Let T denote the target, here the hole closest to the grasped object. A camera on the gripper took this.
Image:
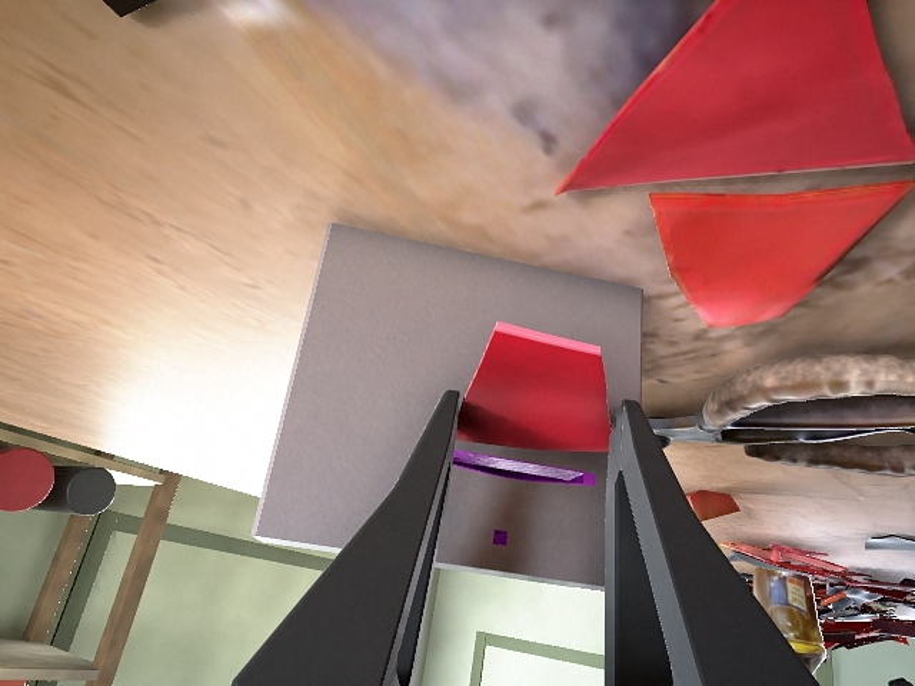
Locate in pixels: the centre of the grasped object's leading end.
[529, 445]
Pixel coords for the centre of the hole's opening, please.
[507, 468]
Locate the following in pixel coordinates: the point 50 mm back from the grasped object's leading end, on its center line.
[542, 336]
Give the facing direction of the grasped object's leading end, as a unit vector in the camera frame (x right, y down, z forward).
[0.05, 0.55, 0.84]
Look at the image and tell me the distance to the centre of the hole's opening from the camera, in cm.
17.0 cm
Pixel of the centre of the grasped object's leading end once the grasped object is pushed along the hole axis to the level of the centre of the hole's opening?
[516, 455]
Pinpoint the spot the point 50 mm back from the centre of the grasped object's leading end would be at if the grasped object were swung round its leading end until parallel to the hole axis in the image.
[611, 387]
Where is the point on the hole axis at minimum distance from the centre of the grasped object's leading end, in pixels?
[519, 459]
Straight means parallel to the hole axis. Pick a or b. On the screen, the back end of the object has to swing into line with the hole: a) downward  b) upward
a
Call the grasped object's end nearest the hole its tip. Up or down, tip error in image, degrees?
Down 12°
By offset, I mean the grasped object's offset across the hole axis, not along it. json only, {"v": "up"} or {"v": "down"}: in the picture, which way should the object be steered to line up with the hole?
{"v": "down"}
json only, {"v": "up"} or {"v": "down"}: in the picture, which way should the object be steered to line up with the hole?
{"v": "down"}
